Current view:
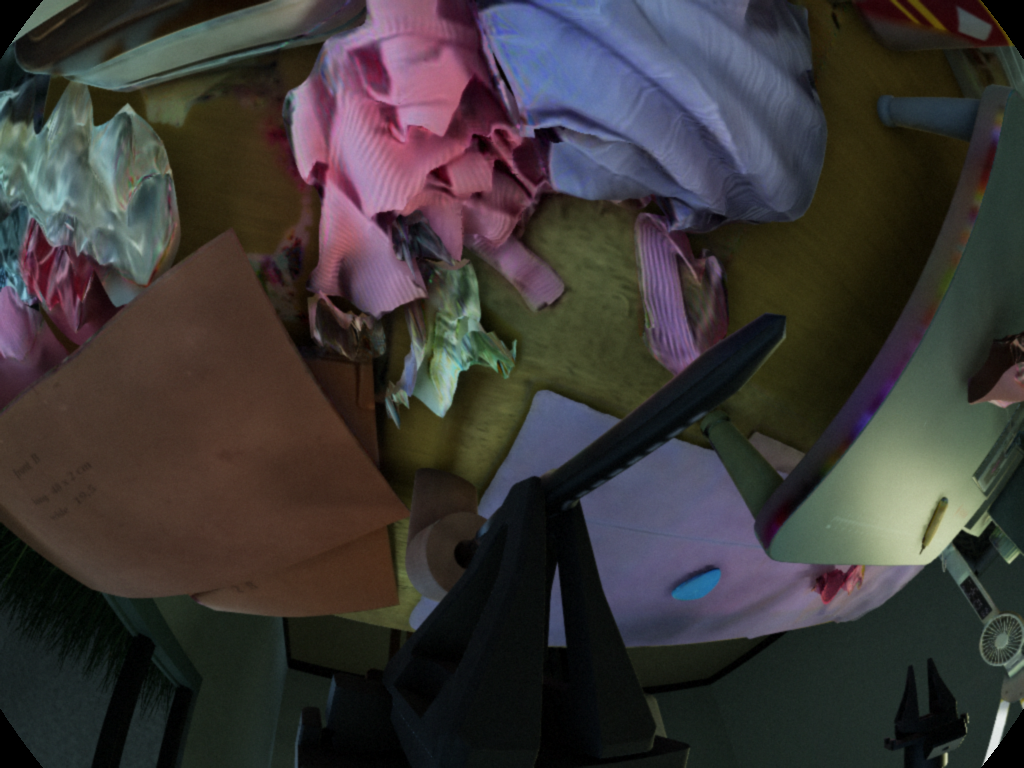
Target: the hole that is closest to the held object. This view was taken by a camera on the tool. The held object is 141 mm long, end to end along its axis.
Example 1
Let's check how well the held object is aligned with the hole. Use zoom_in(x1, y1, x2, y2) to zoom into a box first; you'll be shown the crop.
zoom_in(430, 500, 530, 600)
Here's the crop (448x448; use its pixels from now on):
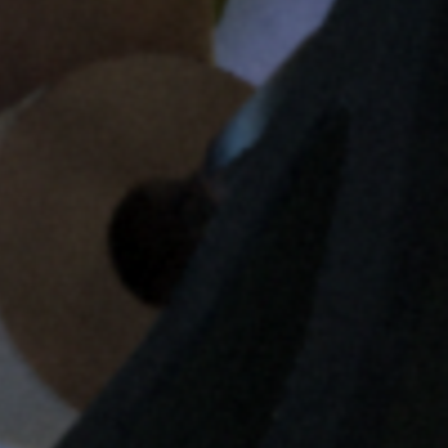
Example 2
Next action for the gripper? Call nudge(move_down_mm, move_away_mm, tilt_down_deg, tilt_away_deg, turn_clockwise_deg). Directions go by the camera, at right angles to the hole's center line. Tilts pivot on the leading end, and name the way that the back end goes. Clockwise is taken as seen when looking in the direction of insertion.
nudge(2.8, -2.7, 5, 0, 0)
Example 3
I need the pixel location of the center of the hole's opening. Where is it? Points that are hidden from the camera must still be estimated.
(174, 246)
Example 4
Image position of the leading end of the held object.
(199, 204)
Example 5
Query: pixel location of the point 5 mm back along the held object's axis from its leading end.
(221, 191)
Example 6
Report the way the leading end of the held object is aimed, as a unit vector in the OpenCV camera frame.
[-0.46, 0.55, 0.69]
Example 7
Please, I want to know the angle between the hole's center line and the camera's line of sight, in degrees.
26°
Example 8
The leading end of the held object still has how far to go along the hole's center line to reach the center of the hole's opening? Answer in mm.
2 mm
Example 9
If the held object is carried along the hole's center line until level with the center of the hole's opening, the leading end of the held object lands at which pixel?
(188, 208)
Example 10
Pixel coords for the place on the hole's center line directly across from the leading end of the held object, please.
(186, 242)
